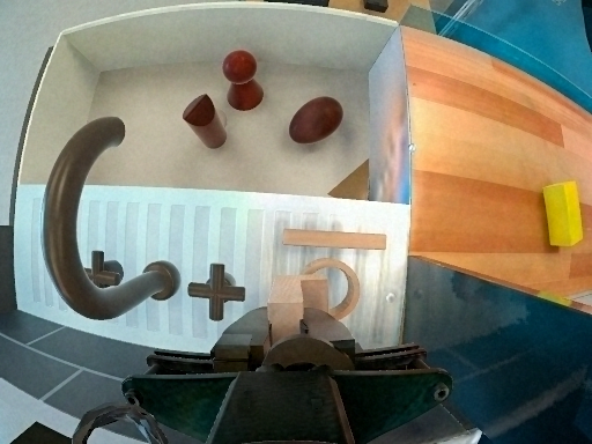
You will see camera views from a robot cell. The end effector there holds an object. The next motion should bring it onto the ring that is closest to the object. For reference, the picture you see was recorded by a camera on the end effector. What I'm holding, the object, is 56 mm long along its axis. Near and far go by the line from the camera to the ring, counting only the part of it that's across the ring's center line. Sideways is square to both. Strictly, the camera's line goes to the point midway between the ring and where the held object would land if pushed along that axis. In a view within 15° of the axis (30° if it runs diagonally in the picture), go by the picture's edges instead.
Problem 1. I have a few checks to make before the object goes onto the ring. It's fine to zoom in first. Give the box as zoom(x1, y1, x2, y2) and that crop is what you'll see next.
zoom(180, 180, 390, 390)
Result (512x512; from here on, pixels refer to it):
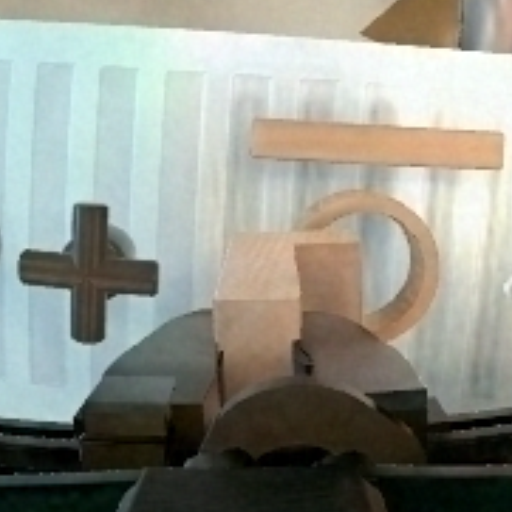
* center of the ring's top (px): [364, 273]
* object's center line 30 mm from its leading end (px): [299, 325]
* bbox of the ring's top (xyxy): [285, 194, 440, 348]
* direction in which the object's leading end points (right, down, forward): [-0.02, -0.01, 1.00]
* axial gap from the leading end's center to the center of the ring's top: 2.1 mm
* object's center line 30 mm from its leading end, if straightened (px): [308, 321]
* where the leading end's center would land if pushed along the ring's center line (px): [293, 284]
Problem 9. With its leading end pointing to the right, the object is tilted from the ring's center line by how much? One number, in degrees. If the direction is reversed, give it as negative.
3.9
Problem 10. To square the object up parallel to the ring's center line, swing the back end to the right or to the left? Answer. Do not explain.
right
